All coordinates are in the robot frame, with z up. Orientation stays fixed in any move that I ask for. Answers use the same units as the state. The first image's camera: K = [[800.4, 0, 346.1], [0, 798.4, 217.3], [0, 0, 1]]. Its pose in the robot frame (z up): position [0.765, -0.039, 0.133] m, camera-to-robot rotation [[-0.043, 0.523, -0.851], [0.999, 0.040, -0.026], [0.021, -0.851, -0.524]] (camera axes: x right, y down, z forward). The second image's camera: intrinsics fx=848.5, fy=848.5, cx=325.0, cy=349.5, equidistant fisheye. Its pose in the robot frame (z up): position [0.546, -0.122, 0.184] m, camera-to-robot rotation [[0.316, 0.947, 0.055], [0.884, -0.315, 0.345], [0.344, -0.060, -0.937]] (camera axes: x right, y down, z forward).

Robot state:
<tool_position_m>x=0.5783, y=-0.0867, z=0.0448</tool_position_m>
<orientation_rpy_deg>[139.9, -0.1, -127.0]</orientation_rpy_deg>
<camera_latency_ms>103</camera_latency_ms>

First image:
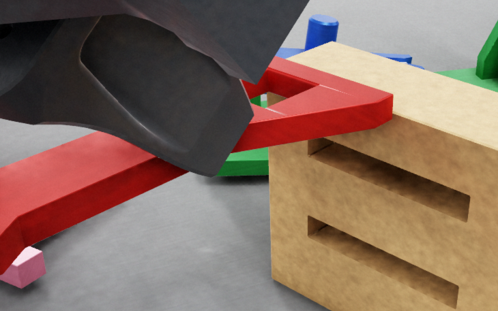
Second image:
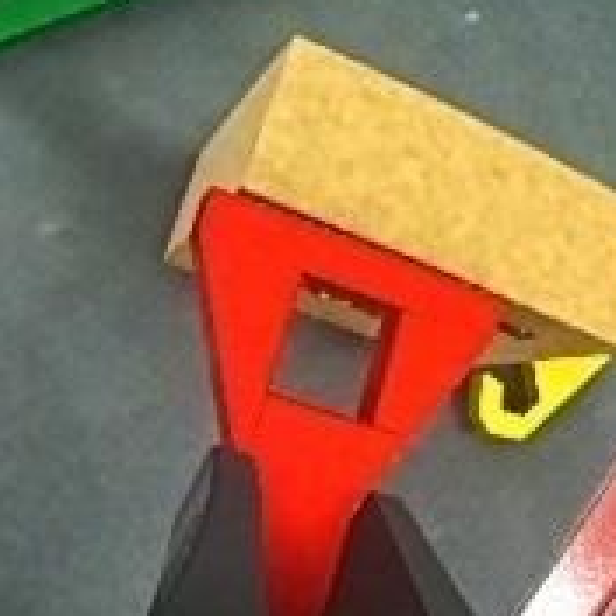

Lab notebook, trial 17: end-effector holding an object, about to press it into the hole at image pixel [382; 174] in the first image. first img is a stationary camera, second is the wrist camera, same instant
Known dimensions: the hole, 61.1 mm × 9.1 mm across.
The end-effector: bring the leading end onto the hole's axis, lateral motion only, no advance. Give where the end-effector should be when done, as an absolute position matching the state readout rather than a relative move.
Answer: x=0.5934, y=-0.0666, z=0.0201
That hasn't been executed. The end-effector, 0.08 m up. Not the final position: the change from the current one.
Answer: x=0.0000, y=0.0000, z=0.0800
